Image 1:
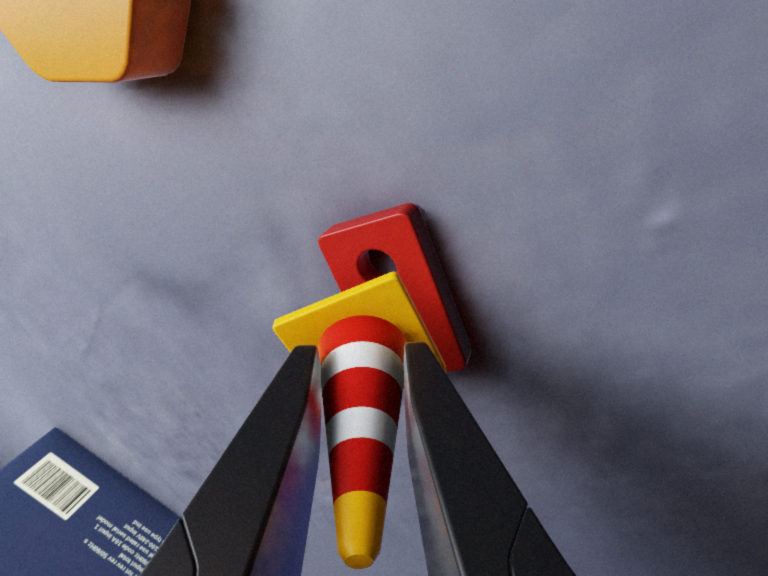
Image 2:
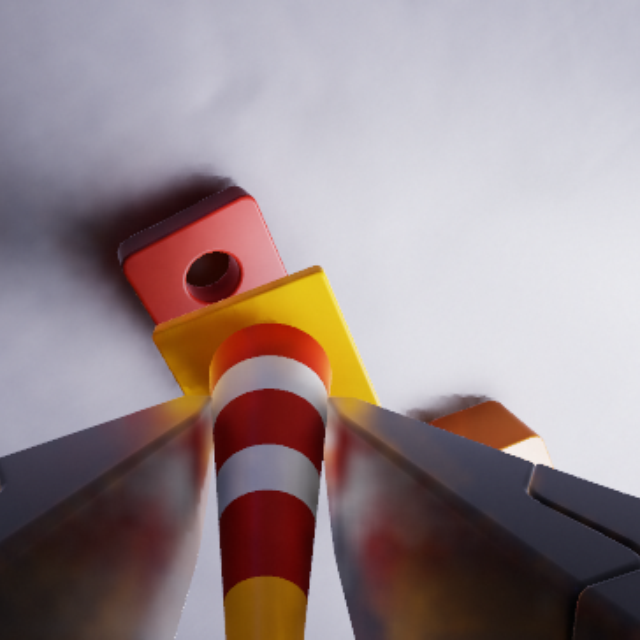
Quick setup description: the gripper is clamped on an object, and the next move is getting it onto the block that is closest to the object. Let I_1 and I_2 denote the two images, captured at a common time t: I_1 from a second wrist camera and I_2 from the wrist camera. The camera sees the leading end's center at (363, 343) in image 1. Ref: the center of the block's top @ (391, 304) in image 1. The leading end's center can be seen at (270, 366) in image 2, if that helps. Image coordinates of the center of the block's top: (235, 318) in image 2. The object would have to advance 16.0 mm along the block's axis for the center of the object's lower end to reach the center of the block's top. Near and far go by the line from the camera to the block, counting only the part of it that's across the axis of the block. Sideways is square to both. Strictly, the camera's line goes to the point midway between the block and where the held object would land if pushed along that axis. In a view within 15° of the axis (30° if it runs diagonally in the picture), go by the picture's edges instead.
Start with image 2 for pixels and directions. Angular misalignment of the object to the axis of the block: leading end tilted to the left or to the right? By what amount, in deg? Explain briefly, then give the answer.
Leading end at (270, 366)
30 mm back along its center line: (267, 539)
If it were straight, that would be at (371, 523)
The difference has a component of 96.6 px to the left
At about 9.7 px/mm, that's 96.6 / 9.7 = 10.0 mm
Its back end leans asin(10.0 / 30) = 19° that way, so its leading end points to the right
=> right, 19°
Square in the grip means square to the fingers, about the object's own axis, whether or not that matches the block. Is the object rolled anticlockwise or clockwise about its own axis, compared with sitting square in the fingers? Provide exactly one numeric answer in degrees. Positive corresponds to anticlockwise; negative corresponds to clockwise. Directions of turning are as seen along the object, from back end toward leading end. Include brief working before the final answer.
Across its leading end, its midline runs from (191, 394) to (352, 336)
Square in the fingers, that would run from (183, 365) to (357, 367)
So it's rolled about 24° anticlockwise
=> +24
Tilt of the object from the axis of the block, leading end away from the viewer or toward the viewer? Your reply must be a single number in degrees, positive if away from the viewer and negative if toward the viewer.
+12
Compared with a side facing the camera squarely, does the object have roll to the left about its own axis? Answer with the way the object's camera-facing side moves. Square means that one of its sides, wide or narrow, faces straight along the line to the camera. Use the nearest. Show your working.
Across its leading end, its midline runs from (191, 394) to (352, 336)
Square to the camera, that would run from (183, 365) to (357, 367)
So it's rolled about 24° to the left
=> yes
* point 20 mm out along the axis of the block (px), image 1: (358, 355)
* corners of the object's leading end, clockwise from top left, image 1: (272, 319), (396, 268), (446, 366), (336, 404)
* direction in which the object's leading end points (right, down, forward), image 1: [-0.03, -0.54, 0.84]
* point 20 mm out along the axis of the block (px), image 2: (276, 383)
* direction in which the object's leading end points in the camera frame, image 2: [-0.02, -0.32, 0.95]
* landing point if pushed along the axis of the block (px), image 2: (239, 317)
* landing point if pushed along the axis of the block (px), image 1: (389, 304)
